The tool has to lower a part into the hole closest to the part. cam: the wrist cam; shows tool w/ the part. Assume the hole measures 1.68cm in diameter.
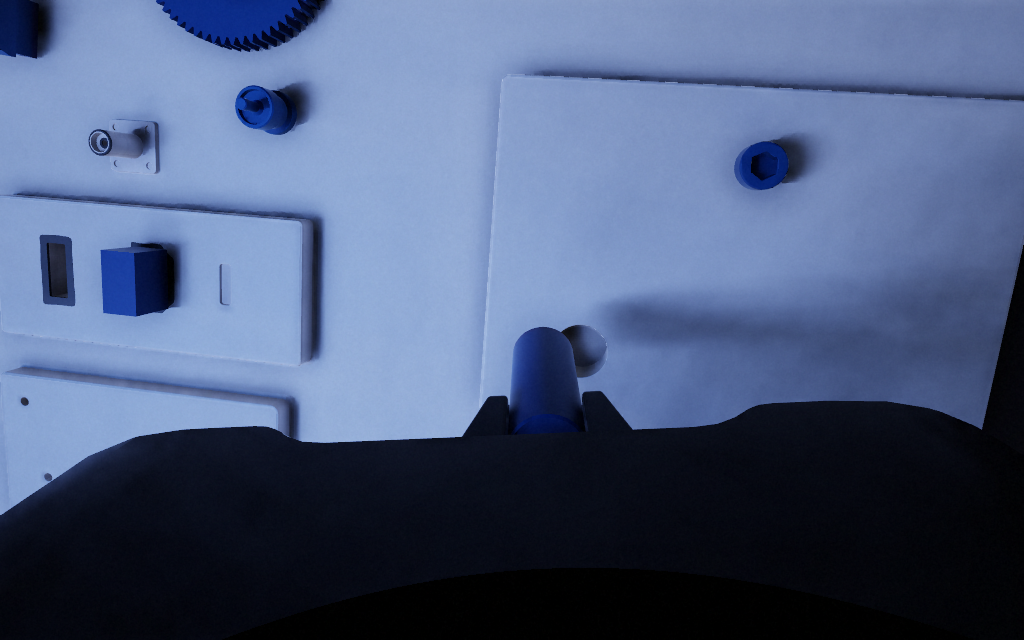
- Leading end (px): [542, 354]
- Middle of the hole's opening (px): [580, 351]
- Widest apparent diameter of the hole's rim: 54 px
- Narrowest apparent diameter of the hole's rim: 52 px
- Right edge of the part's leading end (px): [572, 354]
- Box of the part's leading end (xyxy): [512, 326, 572, 381]
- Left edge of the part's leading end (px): [512, 354]
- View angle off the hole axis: 13 degrees
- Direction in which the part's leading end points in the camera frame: [0.03, -0.33, 0.94]
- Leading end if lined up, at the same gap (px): [575, 378]
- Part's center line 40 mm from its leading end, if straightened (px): [523, 398]
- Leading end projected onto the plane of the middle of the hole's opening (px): [552, 331]
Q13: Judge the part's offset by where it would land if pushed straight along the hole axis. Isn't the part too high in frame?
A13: Yes
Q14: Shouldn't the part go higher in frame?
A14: No
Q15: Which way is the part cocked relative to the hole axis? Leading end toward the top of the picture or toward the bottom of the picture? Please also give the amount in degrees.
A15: Up, 9 degrees
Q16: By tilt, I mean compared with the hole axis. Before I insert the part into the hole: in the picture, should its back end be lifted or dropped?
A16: Lifted
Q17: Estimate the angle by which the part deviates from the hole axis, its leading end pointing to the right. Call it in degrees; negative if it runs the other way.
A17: -7
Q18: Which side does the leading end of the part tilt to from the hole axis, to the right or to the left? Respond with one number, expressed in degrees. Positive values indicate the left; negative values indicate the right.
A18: 7
